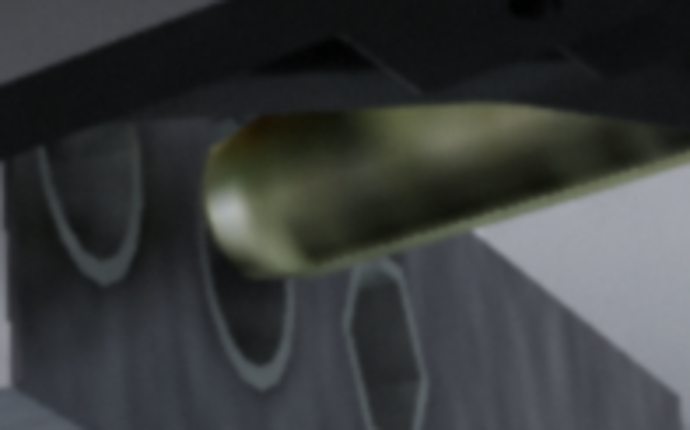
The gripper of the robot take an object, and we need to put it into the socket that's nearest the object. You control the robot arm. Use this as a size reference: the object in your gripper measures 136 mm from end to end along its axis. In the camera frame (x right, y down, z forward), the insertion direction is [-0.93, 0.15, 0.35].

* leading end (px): x=219, y=216
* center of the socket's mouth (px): x=246, y=254
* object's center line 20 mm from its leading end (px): x=489, y=133
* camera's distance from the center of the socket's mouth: 40.2 cm
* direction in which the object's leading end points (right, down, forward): [-0.87, 0.26, 0.42]
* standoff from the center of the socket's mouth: 1.1 mm
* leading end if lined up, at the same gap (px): x=260, y=251
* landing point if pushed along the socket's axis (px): x=204, y=219

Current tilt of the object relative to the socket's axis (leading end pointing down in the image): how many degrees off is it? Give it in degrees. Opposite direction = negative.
+7

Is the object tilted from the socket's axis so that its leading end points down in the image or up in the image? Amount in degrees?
down, 7°

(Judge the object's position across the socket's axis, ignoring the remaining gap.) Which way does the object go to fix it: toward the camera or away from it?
Away from the camera, 6.9 mm.

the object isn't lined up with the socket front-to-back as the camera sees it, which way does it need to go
back, away from the camera

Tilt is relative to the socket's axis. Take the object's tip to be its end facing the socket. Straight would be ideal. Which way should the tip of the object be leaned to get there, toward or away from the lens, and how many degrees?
Toward the lens, 5°
